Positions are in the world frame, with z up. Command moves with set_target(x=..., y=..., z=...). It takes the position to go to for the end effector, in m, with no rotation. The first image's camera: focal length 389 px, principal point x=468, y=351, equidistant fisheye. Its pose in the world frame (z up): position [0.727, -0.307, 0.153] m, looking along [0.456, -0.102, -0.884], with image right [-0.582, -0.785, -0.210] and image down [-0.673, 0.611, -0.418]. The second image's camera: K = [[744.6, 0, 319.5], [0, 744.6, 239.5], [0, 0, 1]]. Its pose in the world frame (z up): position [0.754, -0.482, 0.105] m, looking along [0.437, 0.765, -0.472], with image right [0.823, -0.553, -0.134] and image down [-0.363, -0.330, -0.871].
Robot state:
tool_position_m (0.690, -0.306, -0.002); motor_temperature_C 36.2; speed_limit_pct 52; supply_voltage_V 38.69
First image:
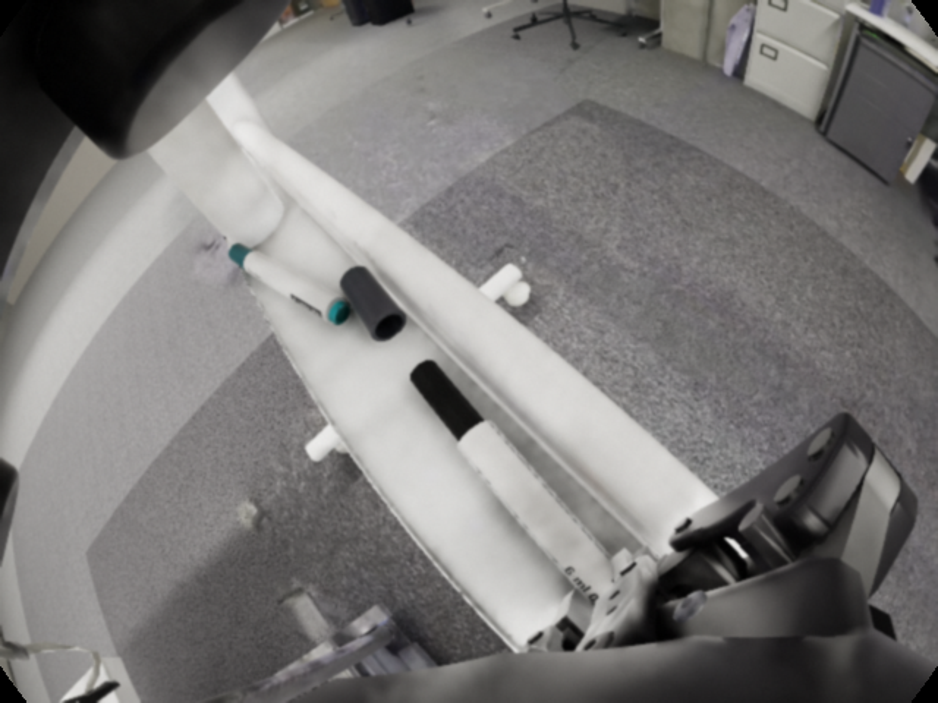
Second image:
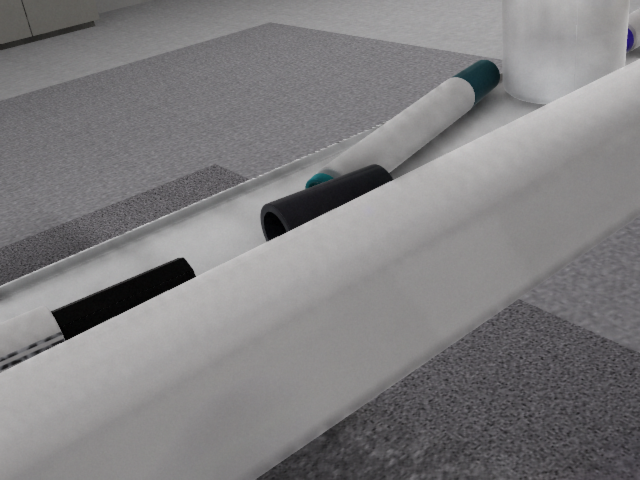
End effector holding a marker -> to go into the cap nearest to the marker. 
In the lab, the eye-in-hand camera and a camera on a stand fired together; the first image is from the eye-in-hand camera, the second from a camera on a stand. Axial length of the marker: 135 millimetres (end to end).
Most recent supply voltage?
38.69 V

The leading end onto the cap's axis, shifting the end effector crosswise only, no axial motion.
set_target(x=0.690, y=-0.306, z=0.000)
